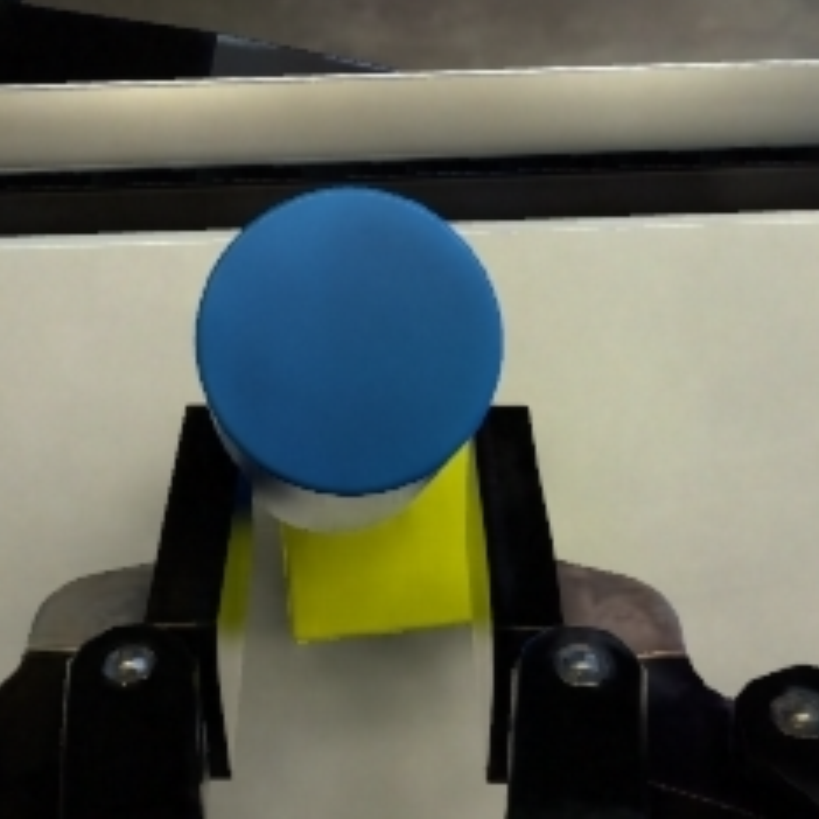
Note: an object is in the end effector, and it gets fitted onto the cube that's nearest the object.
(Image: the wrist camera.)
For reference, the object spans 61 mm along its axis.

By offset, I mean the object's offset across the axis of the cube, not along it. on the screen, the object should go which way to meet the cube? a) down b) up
a

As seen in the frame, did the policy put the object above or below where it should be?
Above

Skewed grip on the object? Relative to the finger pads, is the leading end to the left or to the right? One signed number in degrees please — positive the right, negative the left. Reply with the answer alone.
-3

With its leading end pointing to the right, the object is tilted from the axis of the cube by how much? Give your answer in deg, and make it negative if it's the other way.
0

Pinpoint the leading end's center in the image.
(334, 417)

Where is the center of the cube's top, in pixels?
(387, 522)

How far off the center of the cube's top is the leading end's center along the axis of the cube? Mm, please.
Can't tell exactly when looking along the axis: about 0 to 15 mm. A side view would settle it.

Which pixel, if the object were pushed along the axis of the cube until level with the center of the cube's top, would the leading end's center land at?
(333, 419)

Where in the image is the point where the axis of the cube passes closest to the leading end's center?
(389, 521)
